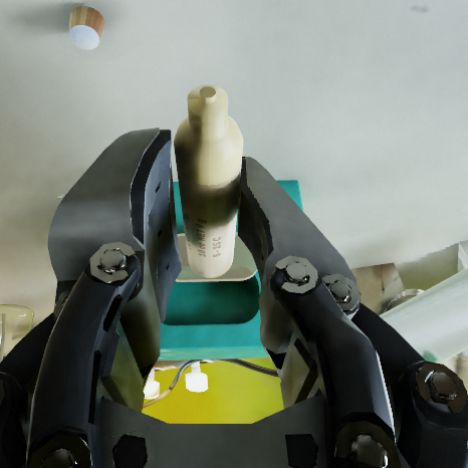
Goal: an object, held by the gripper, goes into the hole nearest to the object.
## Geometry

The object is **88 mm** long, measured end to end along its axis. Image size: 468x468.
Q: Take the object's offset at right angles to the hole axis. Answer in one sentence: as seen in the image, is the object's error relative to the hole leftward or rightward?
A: Its error is rightward.
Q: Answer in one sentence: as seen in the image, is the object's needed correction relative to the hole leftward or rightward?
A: Its needed correction is leftward.
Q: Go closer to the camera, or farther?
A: Closer.
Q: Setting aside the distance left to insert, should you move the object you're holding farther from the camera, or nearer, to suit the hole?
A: Nearer
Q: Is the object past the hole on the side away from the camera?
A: Yes
